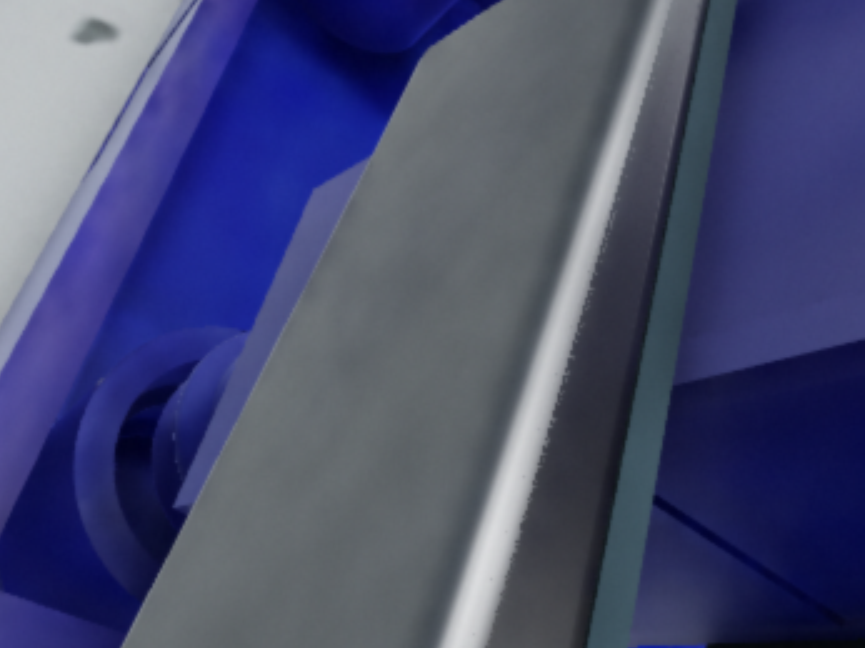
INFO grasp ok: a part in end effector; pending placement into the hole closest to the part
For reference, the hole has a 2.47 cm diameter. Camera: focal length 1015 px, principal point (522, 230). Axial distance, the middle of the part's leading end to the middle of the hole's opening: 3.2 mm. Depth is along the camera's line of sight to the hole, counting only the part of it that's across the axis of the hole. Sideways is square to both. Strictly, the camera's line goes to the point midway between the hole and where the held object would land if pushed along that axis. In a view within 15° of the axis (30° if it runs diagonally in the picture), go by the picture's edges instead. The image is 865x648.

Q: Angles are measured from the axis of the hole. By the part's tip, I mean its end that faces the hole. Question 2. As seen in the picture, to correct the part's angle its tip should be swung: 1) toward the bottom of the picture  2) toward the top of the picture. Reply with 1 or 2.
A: 1

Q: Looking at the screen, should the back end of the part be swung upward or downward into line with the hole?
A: upward

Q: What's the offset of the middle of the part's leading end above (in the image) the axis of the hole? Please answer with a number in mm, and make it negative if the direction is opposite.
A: 0.2
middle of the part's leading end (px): (243, 459)
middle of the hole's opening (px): (233, 469)
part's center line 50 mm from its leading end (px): (598, 358)
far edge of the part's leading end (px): (316, 411)
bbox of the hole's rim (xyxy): [113, 358, 337, 592]
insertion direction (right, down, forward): [-0.63, 0.45, 0.64]
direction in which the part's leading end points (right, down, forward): [-0.69, 0.29, 0.67]
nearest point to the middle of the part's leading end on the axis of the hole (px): (246, 460)
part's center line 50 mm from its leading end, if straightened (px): (557, 248)
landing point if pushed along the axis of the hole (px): (230, 468)
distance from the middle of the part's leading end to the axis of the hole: 0.4 mm
